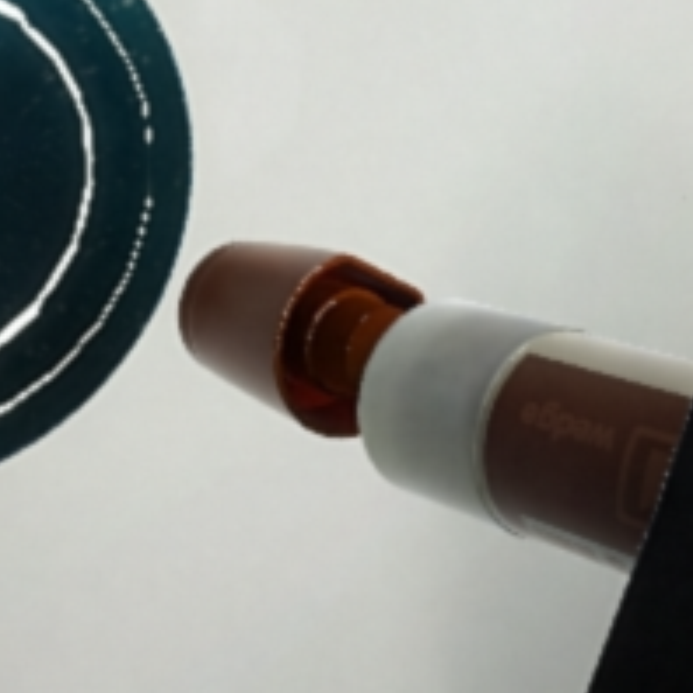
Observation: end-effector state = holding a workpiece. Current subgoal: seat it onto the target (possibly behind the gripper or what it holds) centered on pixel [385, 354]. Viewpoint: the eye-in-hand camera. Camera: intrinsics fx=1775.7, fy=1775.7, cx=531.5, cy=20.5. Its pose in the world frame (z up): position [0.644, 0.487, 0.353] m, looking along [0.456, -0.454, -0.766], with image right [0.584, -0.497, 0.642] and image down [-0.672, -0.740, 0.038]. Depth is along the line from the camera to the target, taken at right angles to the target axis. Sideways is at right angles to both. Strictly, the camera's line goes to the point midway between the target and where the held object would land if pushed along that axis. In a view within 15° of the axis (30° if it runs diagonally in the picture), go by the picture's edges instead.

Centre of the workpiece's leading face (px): (436, 395)
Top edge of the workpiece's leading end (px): (466, 300)
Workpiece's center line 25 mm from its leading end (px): (627, 456)
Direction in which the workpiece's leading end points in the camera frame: [-0.65, -0.04, 0.76]
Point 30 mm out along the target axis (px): (591, 419)
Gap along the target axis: 11.5 mm
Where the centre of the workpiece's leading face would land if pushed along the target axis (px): (364, 371)
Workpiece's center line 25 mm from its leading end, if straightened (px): (623, 457)
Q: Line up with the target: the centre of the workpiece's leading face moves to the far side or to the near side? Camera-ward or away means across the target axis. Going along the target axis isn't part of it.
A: Far side
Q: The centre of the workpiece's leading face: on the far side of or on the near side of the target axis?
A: Near side
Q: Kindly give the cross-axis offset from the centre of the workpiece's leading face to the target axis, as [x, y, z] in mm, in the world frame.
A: [2.6, -0.6, 0.0]
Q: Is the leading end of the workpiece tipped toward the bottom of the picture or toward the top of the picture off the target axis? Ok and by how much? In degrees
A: 0 degrees
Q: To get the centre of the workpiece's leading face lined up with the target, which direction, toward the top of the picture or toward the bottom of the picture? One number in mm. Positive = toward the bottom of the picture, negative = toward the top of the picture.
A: -2.1
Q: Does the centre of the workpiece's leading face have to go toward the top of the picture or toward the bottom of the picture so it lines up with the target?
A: Up
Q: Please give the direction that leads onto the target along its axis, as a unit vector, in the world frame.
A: [0.00, 0.00, -1.00]
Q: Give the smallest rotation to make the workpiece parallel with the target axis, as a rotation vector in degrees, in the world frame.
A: [-1, -1, 0]
